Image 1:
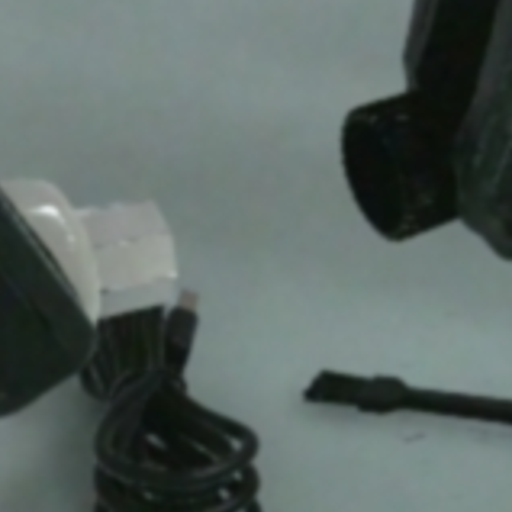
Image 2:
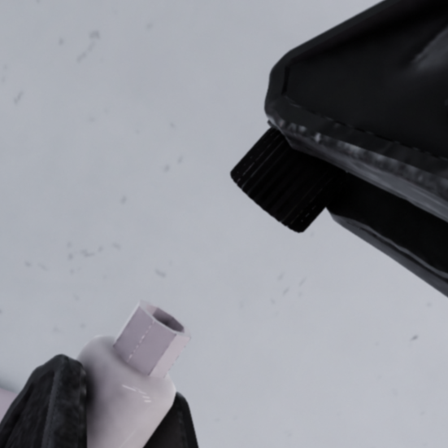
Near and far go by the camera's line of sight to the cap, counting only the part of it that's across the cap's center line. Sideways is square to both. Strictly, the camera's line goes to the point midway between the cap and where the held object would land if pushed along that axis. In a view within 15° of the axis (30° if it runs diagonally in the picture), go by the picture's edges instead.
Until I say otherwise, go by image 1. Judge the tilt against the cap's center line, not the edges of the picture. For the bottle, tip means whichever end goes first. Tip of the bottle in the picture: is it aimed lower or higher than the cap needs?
lower
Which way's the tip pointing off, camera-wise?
Away from the camera.
